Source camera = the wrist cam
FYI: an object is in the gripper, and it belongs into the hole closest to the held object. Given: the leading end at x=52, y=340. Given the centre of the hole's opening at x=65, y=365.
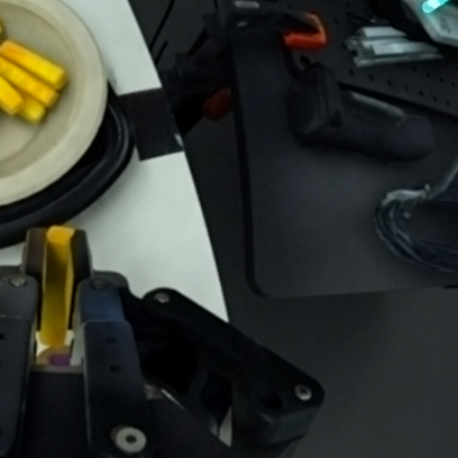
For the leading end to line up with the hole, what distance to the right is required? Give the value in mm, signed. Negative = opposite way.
+7.1

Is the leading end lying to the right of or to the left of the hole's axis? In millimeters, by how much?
Left, 7.1 mm

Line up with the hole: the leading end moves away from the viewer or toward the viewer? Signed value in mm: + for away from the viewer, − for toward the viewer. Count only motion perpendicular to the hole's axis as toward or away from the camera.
+4.8

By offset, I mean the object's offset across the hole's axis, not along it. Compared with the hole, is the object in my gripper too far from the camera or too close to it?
It's too close to the camera.

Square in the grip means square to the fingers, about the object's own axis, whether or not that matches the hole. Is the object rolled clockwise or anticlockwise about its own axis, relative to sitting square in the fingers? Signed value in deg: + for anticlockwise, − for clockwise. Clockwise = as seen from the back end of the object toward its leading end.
-13

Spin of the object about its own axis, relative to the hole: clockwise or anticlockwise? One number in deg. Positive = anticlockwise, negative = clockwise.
-16

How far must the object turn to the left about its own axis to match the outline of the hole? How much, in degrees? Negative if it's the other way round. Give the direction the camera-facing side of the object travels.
-16

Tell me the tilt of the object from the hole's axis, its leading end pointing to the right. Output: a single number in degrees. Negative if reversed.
+1

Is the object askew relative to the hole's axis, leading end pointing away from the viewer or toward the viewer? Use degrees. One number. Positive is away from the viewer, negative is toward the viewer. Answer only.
0
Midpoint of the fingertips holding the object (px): x=57, y=250
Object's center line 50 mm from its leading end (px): x=61, y=239
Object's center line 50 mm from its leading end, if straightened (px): x=63, y=240
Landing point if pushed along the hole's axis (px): x=49, y=370
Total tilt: 1°
